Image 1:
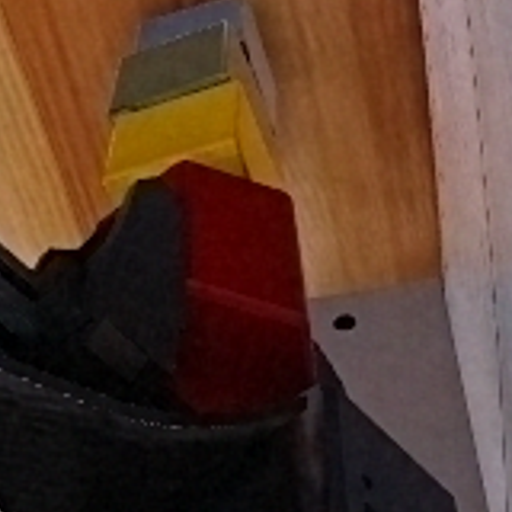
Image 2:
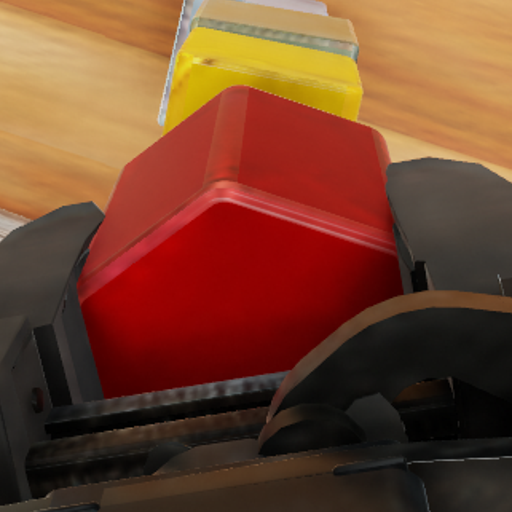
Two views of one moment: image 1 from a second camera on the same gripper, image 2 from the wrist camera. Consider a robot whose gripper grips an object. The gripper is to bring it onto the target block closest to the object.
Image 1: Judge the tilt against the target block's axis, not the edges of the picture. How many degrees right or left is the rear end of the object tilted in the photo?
2.4° right.
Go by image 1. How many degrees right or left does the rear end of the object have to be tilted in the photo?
2.4° left.
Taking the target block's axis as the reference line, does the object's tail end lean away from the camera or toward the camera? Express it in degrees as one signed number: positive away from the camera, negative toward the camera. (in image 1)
-2.5
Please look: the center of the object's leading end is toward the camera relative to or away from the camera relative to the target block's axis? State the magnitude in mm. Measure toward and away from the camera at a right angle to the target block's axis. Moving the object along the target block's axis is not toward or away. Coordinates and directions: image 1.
toward, 4 mm
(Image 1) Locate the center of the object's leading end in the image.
(201, 252)
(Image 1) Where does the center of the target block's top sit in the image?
(193, 220)
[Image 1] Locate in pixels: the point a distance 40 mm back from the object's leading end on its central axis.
(202, 383)
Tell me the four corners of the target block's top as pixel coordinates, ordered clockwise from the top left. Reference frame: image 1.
(100, 184), (238, 143), (282, 254), (151, 289)
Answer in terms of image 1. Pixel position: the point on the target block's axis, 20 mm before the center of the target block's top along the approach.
(188, 277)
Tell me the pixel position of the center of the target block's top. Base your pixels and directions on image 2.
(251, 163)
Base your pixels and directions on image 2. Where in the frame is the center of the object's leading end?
(262, 225)
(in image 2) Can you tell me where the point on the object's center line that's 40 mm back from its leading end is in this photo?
(254, 363)
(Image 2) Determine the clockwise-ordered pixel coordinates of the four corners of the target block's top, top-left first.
(178, 51), (363, 88), (321, 270), (144, 235)
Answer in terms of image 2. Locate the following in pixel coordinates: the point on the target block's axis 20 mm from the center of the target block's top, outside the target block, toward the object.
(245, 201)
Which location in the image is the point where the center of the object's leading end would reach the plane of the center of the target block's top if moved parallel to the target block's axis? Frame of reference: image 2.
(266, 189)
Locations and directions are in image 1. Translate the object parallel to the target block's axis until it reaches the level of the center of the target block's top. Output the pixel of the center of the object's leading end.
(204, 203)
